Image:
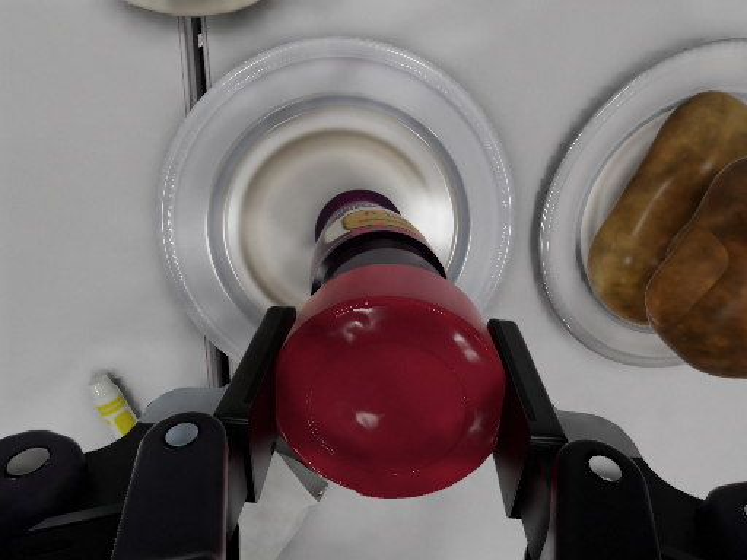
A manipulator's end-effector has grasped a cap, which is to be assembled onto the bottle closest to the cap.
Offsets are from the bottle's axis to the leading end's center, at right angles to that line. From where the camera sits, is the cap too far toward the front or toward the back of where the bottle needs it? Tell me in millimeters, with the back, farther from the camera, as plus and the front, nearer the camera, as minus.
-2.6 mm
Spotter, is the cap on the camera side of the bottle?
Yes
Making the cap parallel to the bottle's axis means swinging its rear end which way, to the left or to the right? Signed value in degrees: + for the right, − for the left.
+9
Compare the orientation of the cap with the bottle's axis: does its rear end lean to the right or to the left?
left
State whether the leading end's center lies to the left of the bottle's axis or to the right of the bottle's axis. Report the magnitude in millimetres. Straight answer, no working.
2.5 mm left
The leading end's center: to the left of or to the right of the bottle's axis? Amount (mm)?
2.5 mm left
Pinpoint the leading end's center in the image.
x=389, y=358
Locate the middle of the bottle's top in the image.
x=385, y=312
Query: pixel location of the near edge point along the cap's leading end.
x=362, y=266
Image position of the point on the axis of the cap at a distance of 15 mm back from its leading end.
x=387, y=393
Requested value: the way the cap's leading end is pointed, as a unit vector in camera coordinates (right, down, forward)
[0.06, -0.35, 0.94]
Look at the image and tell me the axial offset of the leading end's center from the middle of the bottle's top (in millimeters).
32.3
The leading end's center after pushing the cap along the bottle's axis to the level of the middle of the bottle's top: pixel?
x=375, y=307
